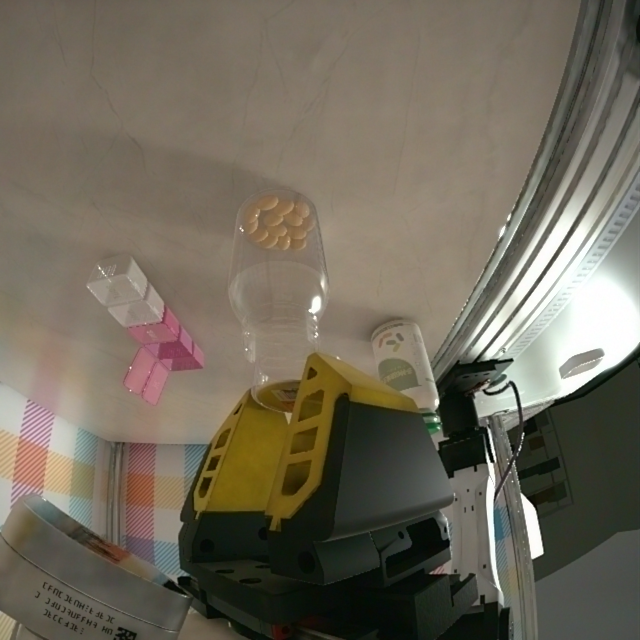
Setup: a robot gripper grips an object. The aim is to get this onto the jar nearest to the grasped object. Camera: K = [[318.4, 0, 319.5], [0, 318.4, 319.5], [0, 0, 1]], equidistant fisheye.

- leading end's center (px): (299, 367)
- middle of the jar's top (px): (281, 352)
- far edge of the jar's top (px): (282, 369)
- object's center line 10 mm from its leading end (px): (298, 388)
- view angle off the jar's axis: 62°
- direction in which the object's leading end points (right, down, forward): [0.03, -0.80, 0.59]
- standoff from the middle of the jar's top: 6.1 mm
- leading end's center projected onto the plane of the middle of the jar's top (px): (298, 355)
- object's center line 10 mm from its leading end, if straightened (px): (301, 389)
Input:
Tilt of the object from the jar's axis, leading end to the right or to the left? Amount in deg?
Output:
7° right
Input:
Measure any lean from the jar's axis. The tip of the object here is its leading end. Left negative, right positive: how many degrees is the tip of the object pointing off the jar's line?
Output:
7°
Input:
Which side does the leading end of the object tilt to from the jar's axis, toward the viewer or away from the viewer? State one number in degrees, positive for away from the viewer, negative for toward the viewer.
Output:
2
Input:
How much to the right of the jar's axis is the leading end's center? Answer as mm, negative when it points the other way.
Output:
7.7
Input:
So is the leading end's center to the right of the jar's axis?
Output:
yes
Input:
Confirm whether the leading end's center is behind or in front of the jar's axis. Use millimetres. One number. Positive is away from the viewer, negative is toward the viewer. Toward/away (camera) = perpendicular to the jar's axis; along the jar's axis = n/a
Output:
3.2
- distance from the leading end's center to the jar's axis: 8.4 mm
